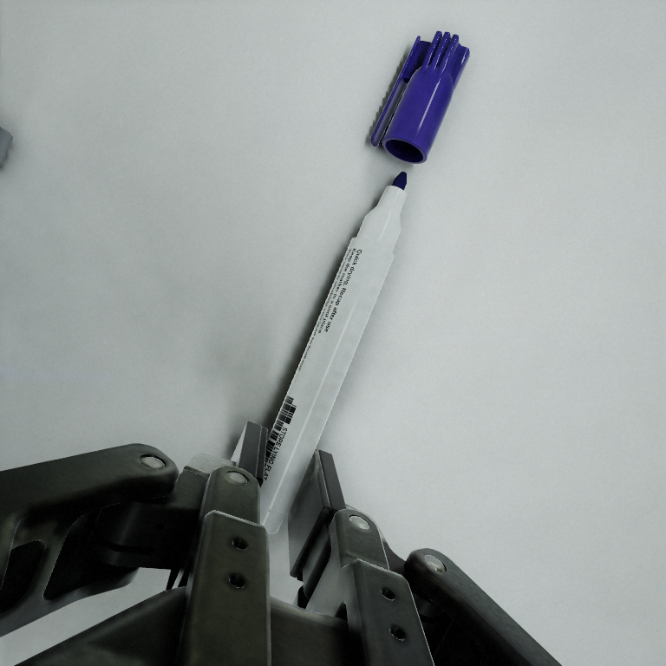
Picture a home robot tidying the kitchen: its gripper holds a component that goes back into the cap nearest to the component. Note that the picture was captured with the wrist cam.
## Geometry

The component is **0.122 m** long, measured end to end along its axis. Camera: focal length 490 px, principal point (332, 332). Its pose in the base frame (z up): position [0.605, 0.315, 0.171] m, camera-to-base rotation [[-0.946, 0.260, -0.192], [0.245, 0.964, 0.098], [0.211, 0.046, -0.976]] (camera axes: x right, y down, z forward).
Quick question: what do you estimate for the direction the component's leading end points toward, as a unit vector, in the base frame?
[-0.62, -0.78, -0.08]
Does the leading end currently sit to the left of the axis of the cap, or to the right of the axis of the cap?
Right
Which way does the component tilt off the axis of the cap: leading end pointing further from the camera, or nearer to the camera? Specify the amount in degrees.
5° further
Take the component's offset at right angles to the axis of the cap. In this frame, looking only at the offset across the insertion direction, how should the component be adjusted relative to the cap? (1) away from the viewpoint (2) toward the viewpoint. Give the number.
2
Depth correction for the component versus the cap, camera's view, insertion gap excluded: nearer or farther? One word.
nearer
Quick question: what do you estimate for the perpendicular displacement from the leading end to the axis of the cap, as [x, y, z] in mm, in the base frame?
[2.7, -2.1, 3.1]
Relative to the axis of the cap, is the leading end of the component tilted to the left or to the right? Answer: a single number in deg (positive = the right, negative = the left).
-1
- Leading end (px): (404, 171)
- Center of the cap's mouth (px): (404, 151)
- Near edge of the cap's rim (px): (407, 142)
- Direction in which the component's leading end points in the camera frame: [0.38, -0.92, 0.13]
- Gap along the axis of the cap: 4.7 mm
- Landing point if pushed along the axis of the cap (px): (409, 159)
